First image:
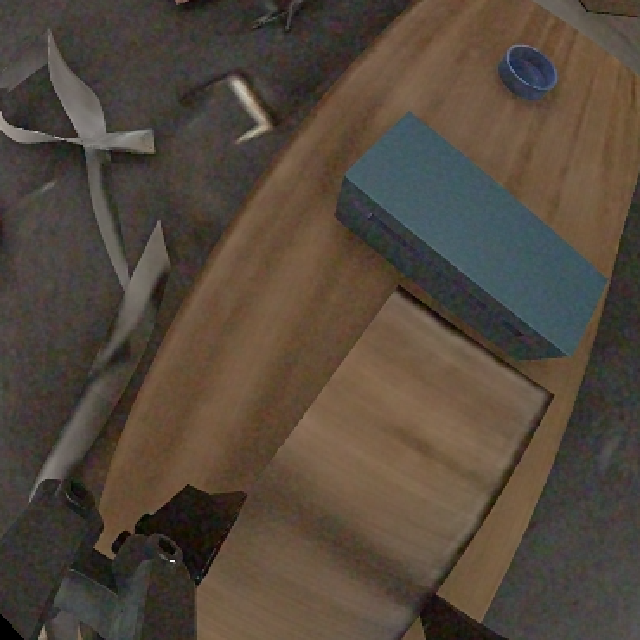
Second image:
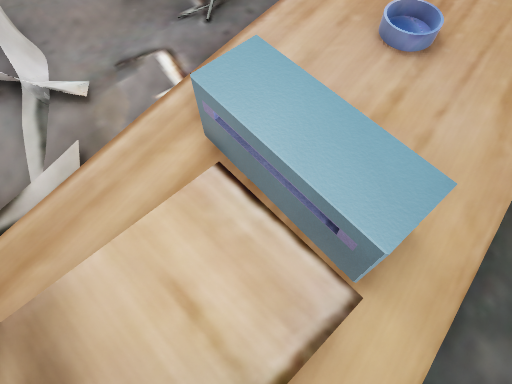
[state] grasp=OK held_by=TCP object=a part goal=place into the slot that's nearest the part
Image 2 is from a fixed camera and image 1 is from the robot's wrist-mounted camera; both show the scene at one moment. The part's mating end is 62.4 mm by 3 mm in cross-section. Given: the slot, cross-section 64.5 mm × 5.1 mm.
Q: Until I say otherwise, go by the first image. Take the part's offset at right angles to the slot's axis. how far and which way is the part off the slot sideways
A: 20 mm right
